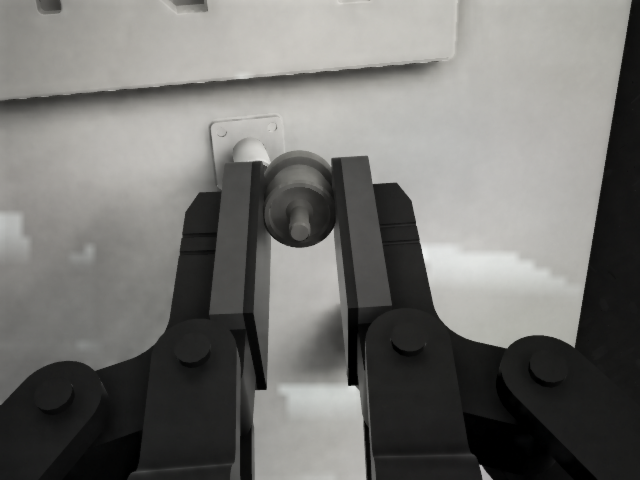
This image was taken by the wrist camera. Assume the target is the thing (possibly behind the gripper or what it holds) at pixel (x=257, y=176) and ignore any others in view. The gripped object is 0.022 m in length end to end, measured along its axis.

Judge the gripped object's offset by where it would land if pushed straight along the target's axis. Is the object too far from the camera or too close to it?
Too close to the camera, by 3 mm.

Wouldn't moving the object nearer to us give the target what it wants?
No

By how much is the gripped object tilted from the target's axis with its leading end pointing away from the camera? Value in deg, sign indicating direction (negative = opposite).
+4

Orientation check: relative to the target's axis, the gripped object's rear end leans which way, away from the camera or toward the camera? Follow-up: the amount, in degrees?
Toward, 4°

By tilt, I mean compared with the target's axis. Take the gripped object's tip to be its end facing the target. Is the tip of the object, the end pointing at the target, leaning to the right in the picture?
Yes

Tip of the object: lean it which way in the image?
Left

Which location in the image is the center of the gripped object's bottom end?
[299, 184]

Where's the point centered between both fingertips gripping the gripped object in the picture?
[299, 219]

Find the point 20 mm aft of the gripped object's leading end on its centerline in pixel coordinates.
[299, 227]

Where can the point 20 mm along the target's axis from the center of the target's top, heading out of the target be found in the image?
[270, 212]

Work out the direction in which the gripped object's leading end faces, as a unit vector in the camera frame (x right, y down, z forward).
[-0.03, -0.45, 0.89]

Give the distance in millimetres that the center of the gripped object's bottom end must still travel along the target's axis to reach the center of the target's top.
20 mm

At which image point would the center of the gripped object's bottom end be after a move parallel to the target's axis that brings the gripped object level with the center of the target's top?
[283, 151]

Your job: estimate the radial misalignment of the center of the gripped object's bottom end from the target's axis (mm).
8 mm
